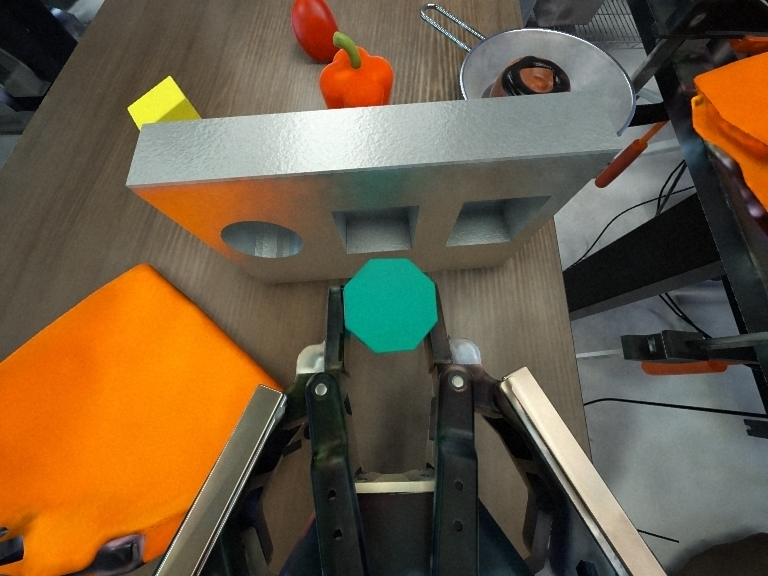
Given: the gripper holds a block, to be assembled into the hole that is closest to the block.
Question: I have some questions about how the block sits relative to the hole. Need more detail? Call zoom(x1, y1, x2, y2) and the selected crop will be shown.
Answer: zoom(280, 120, 490, 330)
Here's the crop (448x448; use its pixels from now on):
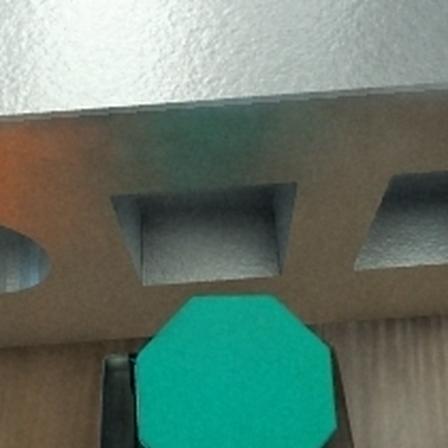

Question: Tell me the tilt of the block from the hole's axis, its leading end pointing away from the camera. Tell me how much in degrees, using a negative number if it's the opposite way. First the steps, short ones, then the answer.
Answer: If it were straight, the block would be seen about 68° from end-on
It's seen about 79° from end-on
Its back end leans 79 - 68 = 11° further from the camera, so its leading end points nearer to the camera
Answer: -11

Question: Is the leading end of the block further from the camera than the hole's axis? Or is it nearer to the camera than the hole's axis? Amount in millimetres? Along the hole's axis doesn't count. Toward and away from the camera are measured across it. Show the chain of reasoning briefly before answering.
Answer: Leading end at [215, 316], hole at [208, 241]
Gap along the axis ≈ 18.7 mm
Pushed straight in, it lands at [210, 242]
Its miss has a component of 0.6 px further from the camera
Scale that way ≈ 2.18 px/mm
Offset = 0.6 / 2.18 = 0.3 mm
Answer: further, 0.3 mm

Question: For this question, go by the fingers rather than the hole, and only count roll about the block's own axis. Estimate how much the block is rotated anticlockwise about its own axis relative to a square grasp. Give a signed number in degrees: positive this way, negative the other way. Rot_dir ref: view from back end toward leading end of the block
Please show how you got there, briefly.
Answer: Across its leading end, its midline runs from [174, 317] to [255, 316]
Square in the fingers, that would run from [174, 319] to [256, 314]
So it's rolled about 11° clockwise
Answer: -11

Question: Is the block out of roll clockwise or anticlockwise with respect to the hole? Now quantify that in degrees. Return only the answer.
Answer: clockwise, 11°

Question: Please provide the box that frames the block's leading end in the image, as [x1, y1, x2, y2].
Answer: [167, 294, 280, 333]

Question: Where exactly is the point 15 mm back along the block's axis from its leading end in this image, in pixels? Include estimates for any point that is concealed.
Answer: [219, 384]

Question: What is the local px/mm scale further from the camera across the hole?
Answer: 2.2

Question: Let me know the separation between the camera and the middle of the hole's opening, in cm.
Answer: 13.4 cm

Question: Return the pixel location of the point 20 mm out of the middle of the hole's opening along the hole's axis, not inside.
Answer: [214, 322]

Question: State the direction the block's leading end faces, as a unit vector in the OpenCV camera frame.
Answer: [-0.06, -0.99, 0.12]

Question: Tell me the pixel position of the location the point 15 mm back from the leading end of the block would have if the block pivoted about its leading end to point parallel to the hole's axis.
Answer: [220, 382]

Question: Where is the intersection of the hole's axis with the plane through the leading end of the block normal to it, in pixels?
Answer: [213, 316]

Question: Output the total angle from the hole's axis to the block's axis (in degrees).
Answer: 11°
